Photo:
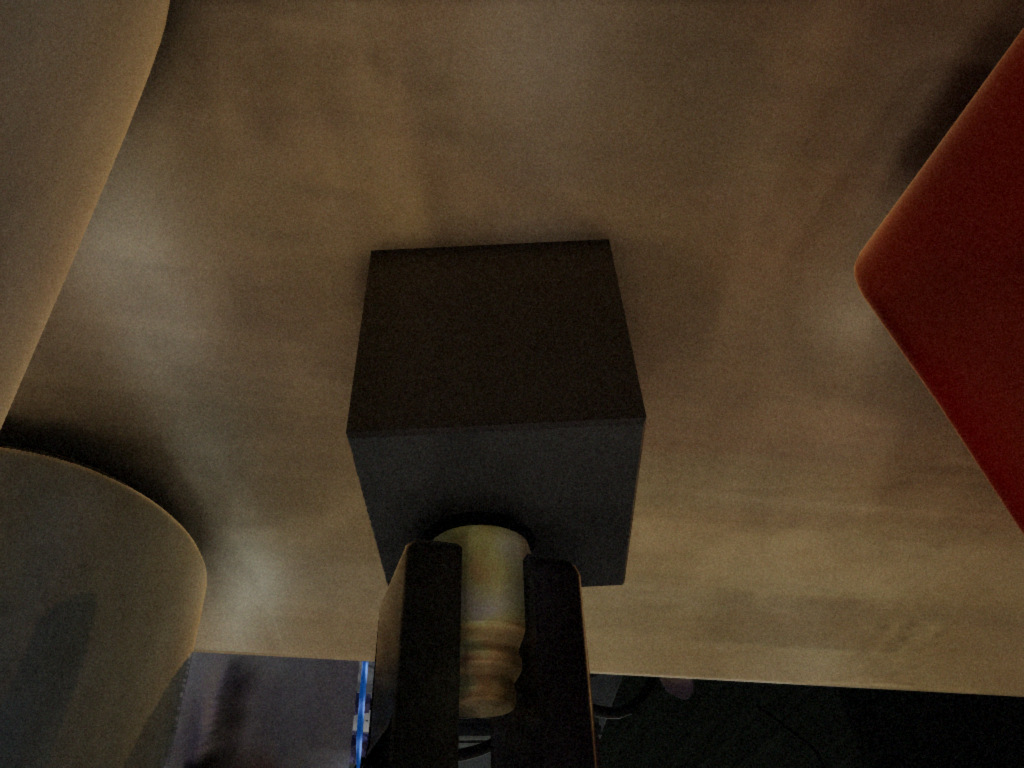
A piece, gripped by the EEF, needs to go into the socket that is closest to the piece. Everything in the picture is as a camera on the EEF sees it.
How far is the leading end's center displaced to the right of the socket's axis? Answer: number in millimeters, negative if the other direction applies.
0.2
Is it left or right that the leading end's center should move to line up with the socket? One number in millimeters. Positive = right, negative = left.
-0.2
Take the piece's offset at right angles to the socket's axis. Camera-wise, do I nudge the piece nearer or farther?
farther
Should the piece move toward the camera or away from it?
away
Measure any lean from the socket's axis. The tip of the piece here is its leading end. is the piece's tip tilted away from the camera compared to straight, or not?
no
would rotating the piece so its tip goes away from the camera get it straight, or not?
yes
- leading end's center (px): (479, 545)
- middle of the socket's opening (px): (477, 545)
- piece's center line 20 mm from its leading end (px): (479, 702)
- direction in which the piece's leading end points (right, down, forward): [-0.02, -0.80, 0.60]
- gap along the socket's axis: 3.1 mm
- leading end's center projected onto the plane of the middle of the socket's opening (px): (479, 526)
